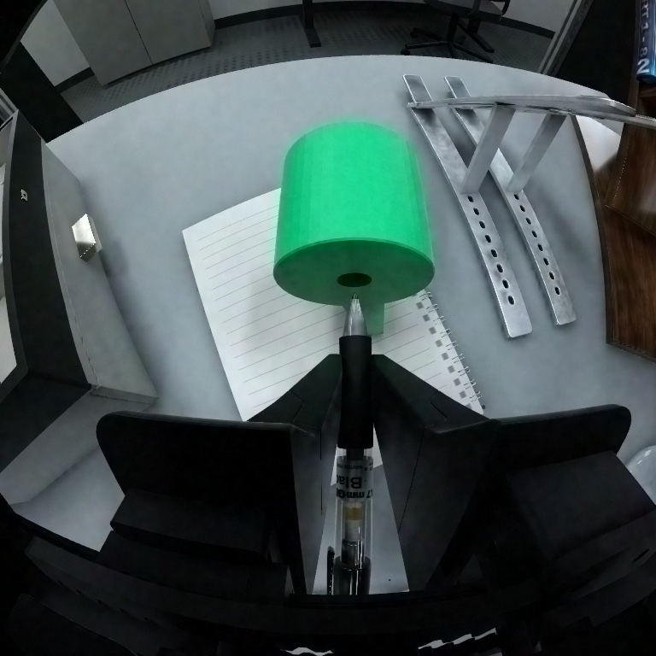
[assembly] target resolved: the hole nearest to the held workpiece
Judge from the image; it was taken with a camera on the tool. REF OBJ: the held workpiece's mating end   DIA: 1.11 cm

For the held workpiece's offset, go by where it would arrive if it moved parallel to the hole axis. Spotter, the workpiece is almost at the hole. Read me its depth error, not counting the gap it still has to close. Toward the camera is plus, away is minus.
-4.6 mm
